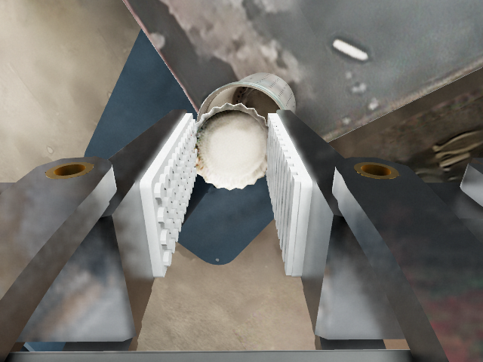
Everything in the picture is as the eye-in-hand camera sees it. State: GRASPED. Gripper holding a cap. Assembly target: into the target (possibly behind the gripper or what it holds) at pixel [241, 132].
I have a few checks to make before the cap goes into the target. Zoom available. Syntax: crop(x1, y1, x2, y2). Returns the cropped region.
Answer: crop(160, 40, 320, 200)
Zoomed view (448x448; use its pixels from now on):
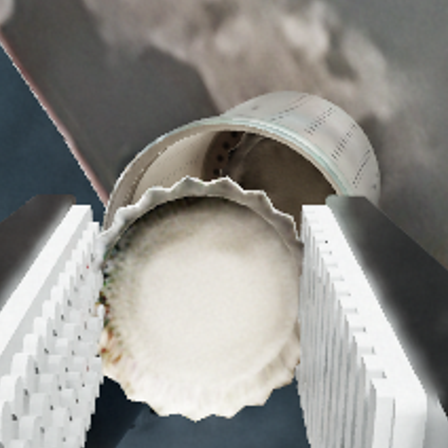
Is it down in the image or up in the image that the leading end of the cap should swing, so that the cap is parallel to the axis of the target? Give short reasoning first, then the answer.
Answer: Leading end at (201, 293)
10 mm back along its center line: (199, 314)
If it were straight, that would be at (179, 320)
The difference has a component of 6.4 px up in the image
At about 8.33 px/mm, that's 6.4 / 8.33 = 0.8 mm
Its tail end leans asin(0.8 / 10) = 5° that way, so its leading end points down in the image
=> up
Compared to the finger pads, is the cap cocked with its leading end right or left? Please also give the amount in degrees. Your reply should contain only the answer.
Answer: 0°
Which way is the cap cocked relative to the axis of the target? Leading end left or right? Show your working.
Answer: Leading end at (201, 293)
10 mm back along its center line: (199, 314)
If it were straight, that would be at (179, 320)
The difference has a component of 20.0 px right
At about 8.54 px/mm, that's 20.0 / 8.54 = 2.3 mm
Its tail end leans asin(2.3 / 10) = 13° that way, so its leading end points left
=> left
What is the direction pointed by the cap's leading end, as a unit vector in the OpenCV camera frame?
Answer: [-0.01, -0.35, 0.94]
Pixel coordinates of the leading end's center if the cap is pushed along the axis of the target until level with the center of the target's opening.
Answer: (228, 260)
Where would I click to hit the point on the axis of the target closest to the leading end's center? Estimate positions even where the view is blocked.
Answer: (201, 294)
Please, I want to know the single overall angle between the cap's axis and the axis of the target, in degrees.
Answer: 14°
